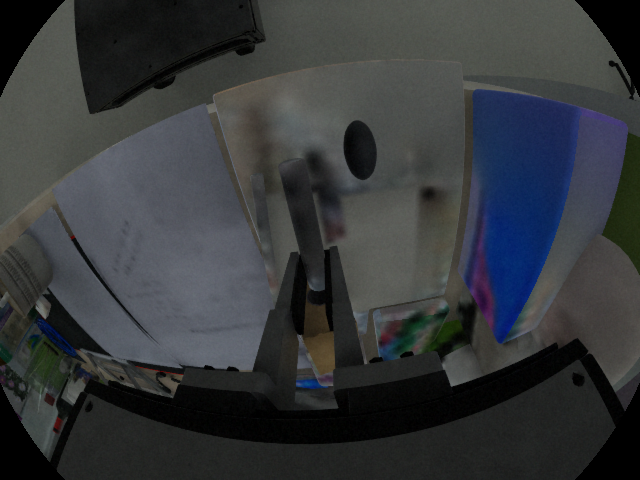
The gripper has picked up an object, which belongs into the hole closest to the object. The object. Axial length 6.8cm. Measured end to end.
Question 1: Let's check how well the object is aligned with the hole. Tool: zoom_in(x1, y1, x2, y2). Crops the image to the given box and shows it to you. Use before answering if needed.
zoom_in(250, 170, 410, 330)
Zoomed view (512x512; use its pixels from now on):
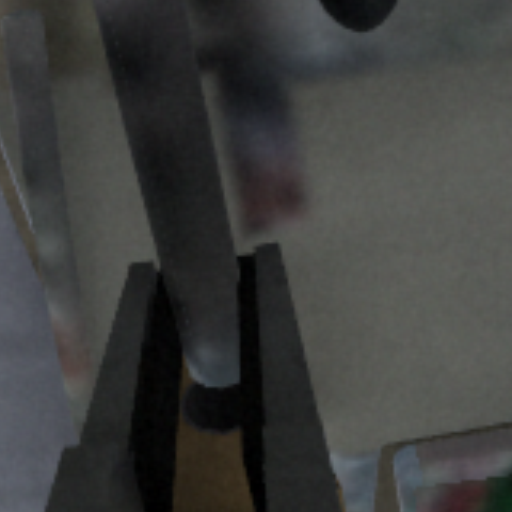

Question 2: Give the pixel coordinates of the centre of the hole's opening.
(225, 399)

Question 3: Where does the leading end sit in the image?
(223, 367)

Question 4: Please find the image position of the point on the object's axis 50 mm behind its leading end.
(159, 93)

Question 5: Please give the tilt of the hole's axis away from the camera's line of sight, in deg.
44 degrees

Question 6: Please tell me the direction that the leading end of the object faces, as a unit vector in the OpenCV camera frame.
[0.18, 0.85, 0.50]

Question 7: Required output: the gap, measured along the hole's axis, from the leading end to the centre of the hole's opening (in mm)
18.2 mm

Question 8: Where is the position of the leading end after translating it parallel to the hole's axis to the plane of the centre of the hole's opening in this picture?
(242, 435)

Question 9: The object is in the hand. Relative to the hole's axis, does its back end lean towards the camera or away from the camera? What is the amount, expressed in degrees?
away, 3 degrees

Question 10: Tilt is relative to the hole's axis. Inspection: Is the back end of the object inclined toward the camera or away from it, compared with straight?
The back end is inclined 3° away from the camera.

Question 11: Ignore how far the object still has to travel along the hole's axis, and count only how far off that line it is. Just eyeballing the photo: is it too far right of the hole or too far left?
It's too far right.

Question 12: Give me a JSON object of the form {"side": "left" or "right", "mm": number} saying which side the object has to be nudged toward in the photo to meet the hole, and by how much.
{"side": "left", "mm": 1.2}

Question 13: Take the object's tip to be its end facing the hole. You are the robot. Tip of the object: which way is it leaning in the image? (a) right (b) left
b

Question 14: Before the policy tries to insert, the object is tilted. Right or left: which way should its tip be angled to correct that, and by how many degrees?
Right, 2 degrees

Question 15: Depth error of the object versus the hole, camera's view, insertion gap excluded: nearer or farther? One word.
nearer

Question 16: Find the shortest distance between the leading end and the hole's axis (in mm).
10.4 mm
